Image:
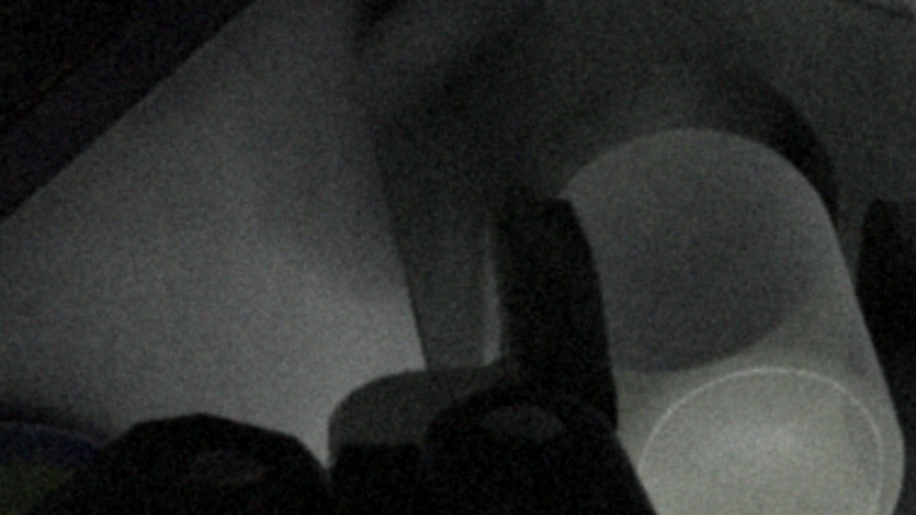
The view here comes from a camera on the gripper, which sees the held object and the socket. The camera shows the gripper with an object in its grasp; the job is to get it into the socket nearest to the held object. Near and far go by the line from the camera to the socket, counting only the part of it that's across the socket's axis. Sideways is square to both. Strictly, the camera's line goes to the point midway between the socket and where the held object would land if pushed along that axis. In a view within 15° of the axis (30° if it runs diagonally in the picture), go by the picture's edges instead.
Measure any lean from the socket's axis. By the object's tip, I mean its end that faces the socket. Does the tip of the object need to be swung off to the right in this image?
No.
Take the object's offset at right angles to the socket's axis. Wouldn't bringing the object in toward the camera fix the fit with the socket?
Yes
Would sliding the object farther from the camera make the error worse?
Yes
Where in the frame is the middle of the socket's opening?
(670, 223)
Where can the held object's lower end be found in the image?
(683, 266)
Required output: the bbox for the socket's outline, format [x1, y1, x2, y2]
[501, 64, 837, 372]
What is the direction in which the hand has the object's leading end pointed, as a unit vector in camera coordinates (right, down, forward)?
[0.00, -0.39, 0.92]
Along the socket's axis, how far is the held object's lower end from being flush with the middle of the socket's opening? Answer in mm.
5 mm
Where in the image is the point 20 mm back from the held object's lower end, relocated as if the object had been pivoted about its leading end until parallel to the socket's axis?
(737, 376)
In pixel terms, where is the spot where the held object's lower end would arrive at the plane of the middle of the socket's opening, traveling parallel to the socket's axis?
(671, 244)
